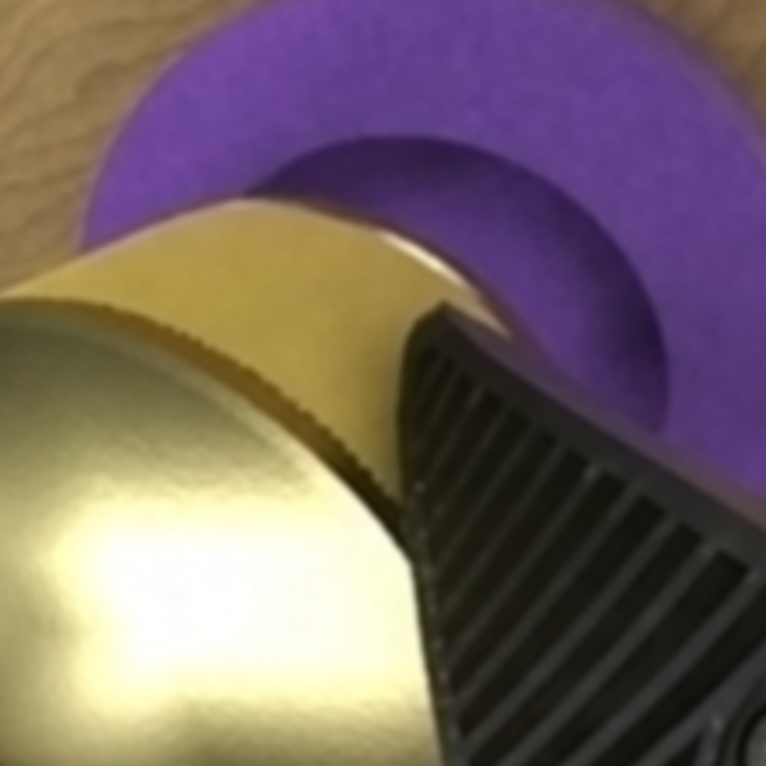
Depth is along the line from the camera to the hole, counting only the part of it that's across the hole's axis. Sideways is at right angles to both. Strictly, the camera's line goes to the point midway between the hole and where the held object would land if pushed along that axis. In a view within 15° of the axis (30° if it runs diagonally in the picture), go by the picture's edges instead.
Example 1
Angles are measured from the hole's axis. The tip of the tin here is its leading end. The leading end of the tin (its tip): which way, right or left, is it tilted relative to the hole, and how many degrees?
Right, 4°
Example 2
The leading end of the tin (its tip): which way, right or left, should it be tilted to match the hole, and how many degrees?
Left, 4°
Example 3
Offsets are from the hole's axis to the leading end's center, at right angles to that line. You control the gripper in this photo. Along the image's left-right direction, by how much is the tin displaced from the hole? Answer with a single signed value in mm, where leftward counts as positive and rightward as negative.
+3.7 mm
